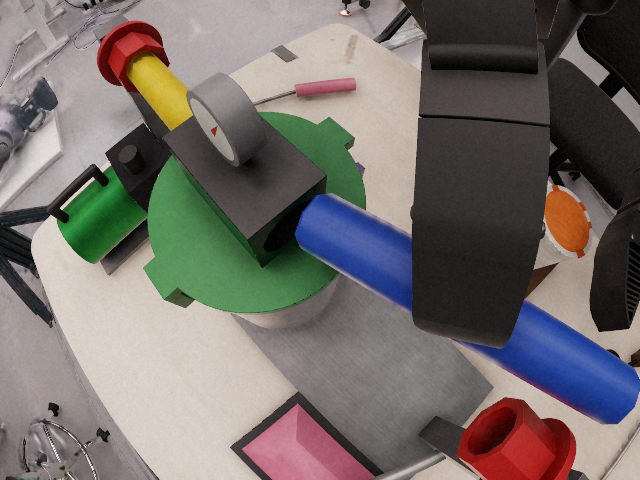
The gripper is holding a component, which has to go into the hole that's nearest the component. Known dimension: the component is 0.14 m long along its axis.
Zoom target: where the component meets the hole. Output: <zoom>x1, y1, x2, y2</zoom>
<zoom>150, 100, 430, 380</zoom>
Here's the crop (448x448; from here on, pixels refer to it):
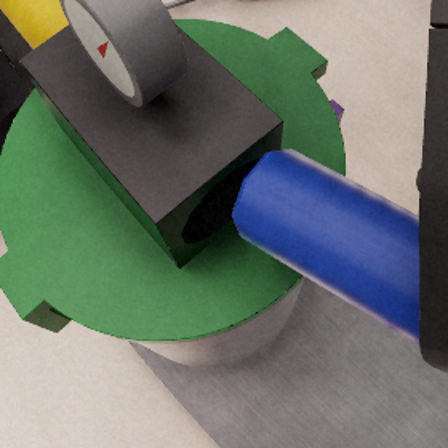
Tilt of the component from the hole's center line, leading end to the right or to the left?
left
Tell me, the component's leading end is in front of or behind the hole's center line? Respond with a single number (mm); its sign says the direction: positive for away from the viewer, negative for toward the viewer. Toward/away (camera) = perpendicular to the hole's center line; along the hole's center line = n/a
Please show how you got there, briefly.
Leading end at (260, 190), hole at (226, 202)
Gap along the axis ≈ 6.9 mm
Pushed straight in, it lands at (241, 170)
Its miss has a component of 12.0 px toward the viewer
Scale that way ≈ 1.34 px/mm
Offset = 12.0 / 1.34 = 9.0 mm
Final answer: -9.0
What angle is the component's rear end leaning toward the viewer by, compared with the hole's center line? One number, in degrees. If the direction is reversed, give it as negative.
8
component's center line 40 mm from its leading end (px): (411, 275)
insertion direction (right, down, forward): [-0.68, -0.69, 0.23]
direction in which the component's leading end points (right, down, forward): [-0.81, -0.47, 0.36]
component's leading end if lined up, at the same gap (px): (244, 221)
